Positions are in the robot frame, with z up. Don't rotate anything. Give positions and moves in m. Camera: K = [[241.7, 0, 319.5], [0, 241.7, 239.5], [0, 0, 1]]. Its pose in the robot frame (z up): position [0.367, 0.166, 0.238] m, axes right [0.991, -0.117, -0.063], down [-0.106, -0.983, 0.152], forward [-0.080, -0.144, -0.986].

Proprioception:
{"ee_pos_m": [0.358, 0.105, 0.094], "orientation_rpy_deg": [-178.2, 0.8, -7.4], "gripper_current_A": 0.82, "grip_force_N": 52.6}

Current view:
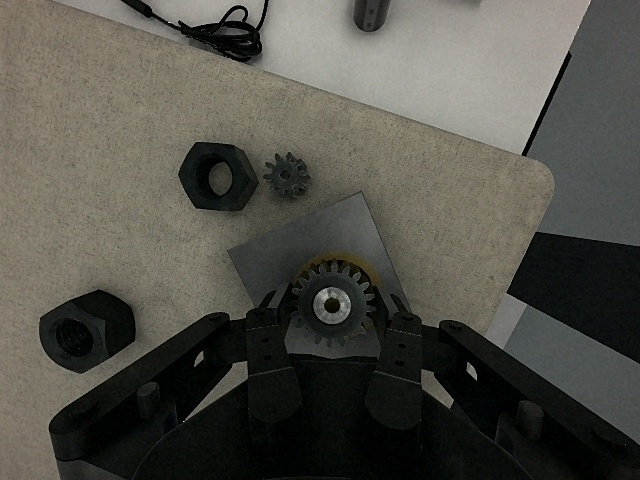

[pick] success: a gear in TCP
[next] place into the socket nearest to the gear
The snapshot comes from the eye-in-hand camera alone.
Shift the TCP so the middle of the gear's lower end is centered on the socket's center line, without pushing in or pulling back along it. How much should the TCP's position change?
[0.003, -0.003, 0.000]
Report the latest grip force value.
52.6 N
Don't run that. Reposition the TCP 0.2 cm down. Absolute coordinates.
[0.358, 0.105, 0.092]
